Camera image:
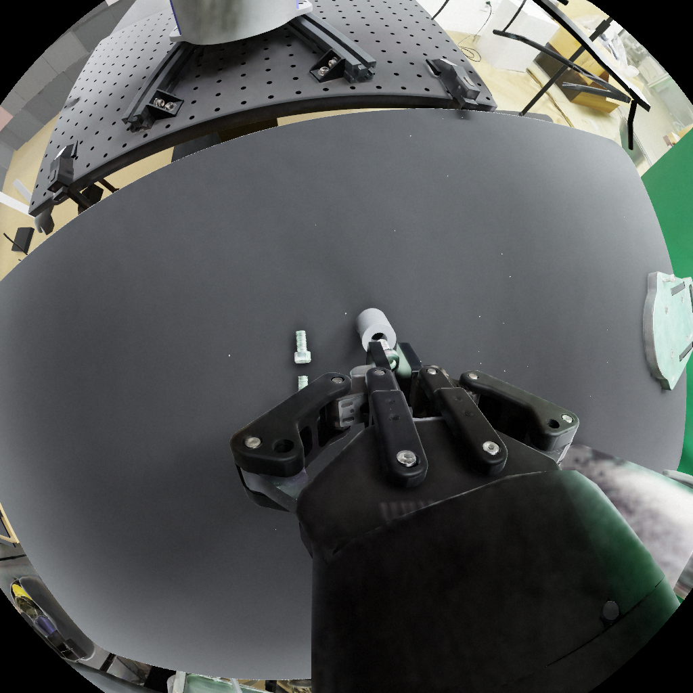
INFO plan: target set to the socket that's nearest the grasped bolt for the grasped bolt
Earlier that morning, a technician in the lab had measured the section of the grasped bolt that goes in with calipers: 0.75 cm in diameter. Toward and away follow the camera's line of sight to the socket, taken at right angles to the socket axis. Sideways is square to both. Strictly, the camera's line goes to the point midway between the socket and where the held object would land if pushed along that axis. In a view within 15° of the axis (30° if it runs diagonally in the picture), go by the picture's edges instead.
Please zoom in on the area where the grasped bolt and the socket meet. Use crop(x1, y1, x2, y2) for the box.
crop(330, 300, 430, 400)
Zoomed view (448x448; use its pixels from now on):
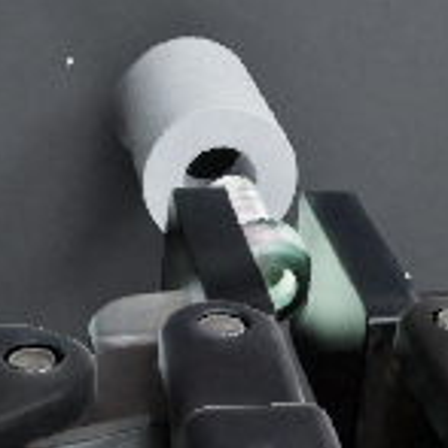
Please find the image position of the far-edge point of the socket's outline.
[233, 213]
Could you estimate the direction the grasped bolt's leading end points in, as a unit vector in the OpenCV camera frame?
[-0.11, -0.47, 0.88]
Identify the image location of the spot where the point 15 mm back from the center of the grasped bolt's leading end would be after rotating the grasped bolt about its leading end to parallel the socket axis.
[248, 243]
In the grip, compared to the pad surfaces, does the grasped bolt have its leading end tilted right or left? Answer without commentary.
Left
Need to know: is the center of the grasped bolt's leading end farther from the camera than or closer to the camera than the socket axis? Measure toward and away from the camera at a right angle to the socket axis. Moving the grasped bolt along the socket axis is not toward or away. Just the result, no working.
Farther
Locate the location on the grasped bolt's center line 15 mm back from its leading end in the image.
[255, 252]
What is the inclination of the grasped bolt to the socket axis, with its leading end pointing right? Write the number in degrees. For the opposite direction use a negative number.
-1
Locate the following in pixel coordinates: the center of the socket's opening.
[220, 181]
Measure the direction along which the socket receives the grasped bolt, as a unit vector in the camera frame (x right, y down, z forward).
[-0.05, -0.39, 0.92]
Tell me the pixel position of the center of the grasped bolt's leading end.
[230, 199]
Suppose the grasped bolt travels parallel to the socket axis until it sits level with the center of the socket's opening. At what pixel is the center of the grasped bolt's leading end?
[228, 195]
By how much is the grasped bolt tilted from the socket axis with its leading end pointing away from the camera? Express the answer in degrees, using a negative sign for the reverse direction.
-6
